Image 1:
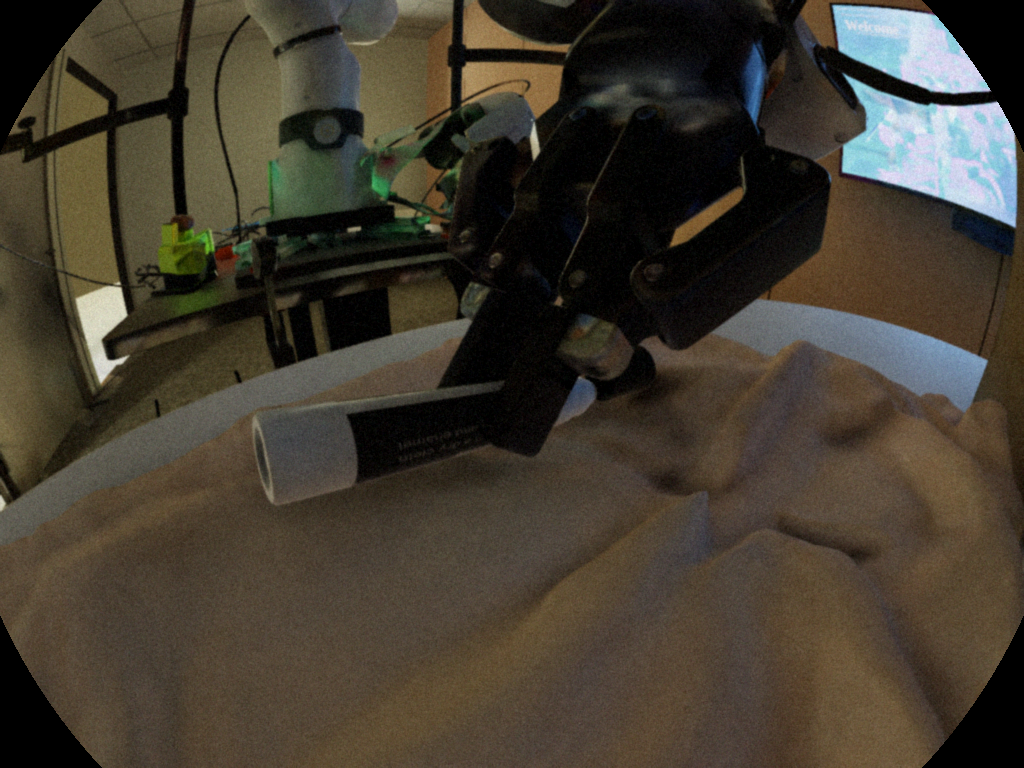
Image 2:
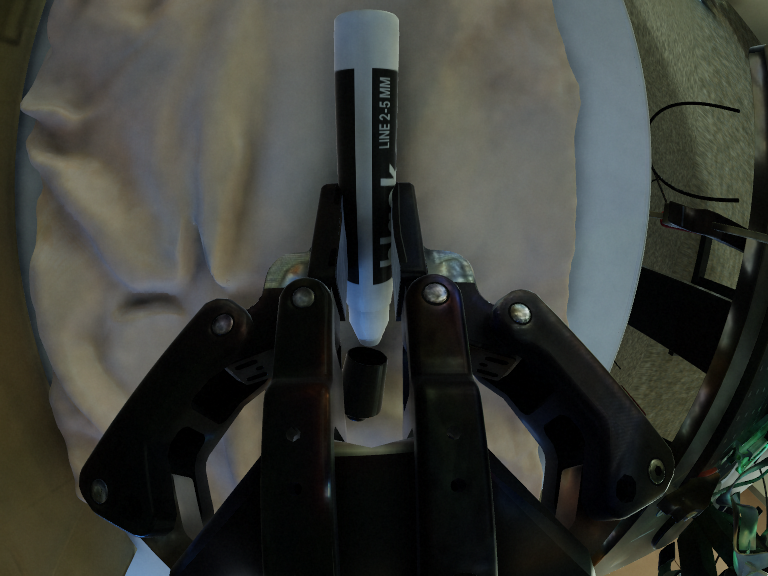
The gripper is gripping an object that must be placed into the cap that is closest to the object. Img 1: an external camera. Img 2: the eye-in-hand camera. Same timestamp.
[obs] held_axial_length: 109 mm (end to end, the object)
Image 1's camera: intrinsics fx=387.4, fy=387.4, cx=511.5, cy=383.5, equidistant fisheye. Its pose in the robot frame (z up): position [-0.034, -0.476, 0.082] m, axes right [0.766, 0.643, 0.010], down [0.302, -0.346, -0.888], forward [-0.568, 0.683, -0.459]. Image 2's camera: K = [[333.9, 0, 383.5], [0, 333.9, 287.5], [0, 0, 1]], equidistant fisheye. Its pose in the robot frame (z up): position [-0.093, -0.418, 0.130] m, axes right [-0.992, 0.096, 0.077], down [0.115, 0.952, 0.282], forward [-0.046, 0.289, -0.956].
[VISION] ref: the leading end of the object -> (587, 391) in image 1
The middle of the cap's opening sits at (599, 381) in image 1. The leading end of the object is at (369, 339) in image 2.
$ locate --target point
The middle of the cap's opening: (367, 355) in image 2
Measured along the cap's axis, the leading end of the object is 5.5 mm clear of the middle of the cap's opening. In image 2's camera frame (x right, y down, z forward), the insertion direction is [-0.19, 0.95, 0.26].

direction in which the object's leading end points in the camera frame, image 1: [0.68, -0.10, 0.72]
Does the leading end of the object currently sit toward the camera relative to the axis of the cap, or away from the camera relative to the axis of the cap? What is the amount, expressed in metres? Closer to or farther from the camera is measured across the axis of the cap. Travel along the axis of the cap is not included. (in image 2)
away, 0.003 m
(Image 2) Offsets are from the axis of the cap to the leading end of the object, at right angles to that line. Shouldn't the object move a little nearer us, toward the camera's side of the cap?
Yes
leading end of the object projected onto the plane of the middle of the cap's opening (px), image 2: (367, 352)
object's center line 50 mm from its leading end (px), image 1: (488, 413)
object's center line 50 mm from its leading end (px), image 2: (367, 211)
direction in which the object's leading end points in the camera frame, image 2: [-0.01, 0.87, 0.50]
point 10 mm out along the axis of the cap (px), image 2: (372, 332)
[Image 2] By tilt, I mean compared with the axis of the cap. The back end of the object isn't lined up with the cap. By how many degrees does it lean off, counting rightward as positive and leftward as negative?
-9°
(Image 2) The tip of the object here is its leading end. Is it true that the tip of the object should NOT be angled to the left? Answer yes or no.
no
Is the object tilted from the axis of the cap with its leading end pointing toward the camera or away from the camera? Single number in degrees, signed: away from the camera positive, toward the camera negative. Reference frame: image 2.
15
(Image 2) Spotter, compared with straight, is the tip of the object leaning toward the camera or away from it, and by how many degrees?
Away from the camera, 15°
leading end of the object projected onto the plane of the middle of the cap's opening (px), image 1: (598, 387)
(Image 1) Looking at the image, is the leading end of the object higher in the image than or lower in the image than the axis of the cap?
lower
